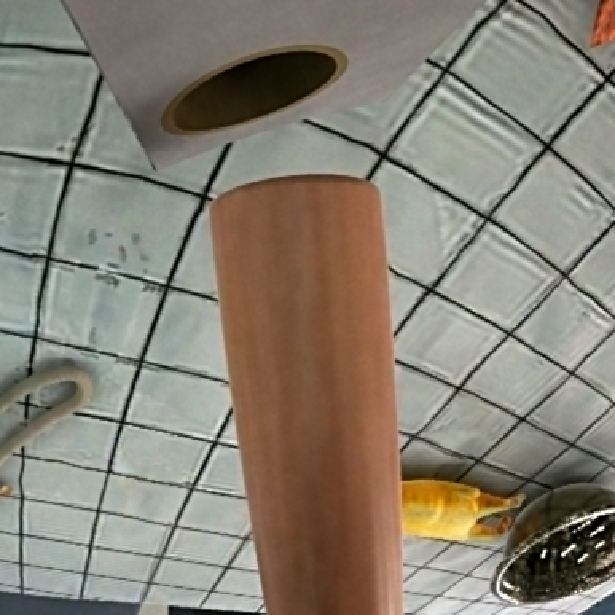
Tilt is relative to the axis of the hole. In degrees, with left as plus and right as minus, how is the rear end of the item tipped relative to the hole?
+15°

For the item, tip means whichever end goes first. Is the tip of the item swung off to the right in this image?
Yes.

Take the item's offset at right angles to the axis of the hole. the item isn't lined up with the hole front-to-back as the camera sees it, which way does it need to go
back, away from the camera

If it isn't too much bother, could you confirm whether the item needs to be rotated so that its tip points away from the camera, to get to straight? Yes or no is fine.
No

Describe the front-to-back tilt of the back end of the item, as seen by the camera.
Leaning toward the camera
